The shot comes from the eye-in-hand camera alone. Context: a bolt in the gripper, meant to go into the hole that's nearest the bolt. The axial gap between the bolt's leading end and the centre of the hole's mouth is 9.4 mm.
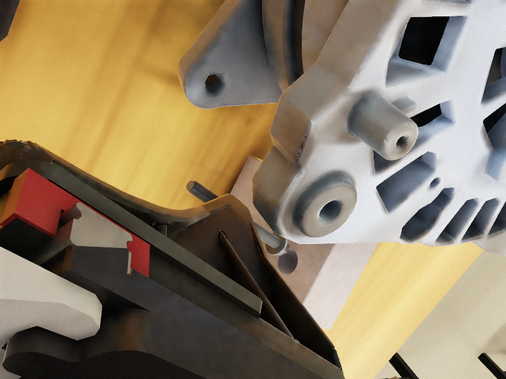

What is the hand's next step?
Tilt the bolt's rear end 12 degrees toward the bottom of the picture and 4 degrees away from the viewer, pivoting on its leading end. Shift the bolt 5.2 mm toward the bottom of the picture and 4.1 mm away from the viewer. Then push it straight in.
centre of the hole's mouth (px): (287, 261)
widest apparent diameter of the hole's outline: 27 px
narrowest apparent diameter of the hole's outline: 20 px
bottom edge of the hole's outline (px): (284, 274)
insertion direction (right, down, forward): [0.69, 0.26, 0.67]
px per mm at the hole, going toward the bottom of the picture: 2.3
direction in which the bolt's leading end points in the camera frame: [0.58, 0.44, 0.68]
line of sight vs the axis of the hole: 41 degrees
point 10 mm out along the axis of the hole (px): (272, 257)
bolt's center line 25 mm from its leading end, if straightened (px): (242, 236)
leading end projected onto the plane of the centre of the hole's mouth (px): (297, 251)
